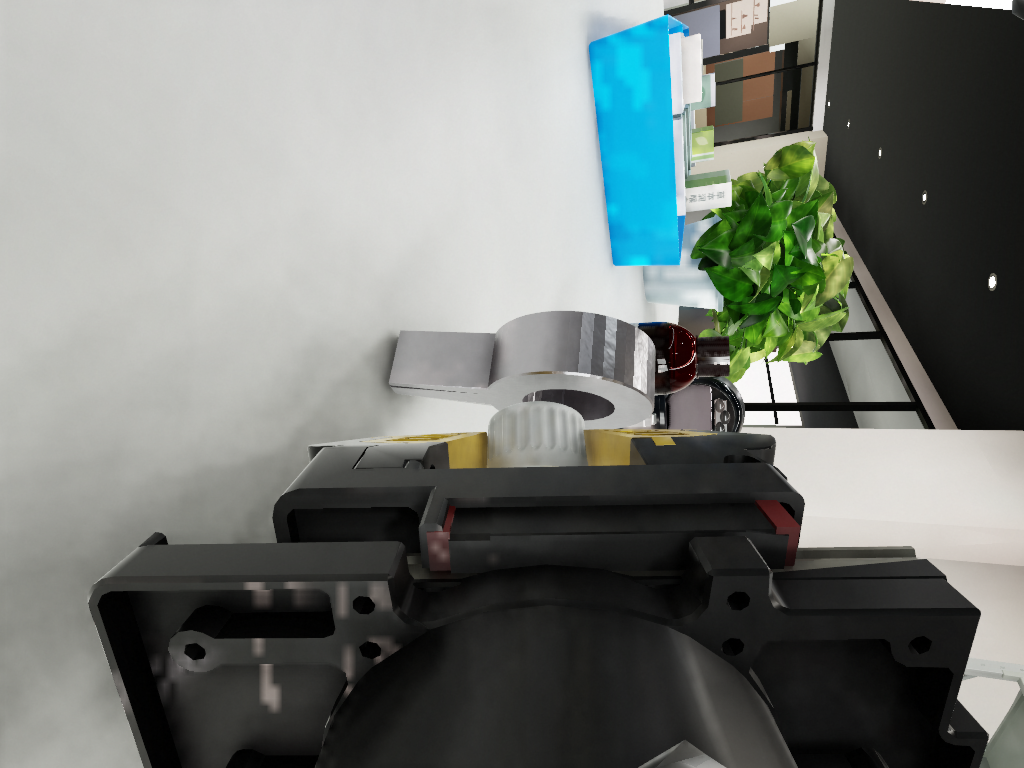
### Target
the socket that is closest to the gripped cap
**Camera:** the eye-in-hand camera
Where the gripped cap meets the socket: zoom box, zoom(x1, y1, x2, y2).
zoom(380, 270, 670, 560)
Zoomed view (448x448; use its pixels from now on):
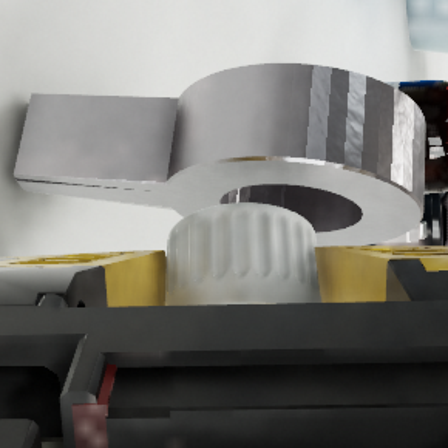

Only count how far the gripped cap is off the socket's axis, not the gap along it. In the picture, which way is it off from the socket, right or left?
left

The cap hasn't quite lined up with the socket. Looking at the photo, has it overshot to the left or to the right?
It has overshot to the left.

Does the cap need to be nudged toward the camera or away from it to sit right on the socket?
Away from it

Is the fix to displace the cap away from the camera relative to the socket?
Yes

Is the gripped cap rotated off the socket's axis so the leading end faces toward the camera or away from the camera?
Away

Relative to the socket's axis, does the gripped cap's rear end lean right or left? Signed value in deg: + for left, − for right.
-8

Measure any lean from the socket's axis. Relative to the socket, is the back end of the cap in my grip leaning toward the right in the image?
Yes

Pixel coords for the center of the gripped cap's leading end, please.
(241, 234)

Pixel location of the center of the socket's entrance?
(290, 210)

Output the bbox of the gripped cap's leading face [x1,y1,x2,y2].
[168, 199, 315, 264]

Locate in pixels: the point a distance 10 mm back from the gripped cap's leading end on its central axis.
(242, 281)

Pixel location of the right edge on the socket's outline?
(362, 217)

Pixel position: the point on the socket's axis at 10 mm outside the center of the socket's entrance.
(286, 255)

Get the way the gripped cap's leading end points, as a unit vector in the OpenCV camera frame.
[-0.01, -0.86, 0.50]

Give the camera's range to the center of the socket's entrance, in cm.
17.4 cm

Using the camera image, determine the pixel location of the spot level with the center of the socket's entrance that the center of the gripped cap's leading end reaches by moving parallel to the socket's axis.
(246, 187)

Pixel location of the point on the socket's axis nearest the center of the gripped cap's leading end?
(286, 255)

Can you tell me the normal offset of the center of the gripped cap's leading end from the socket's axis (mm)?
15 mm
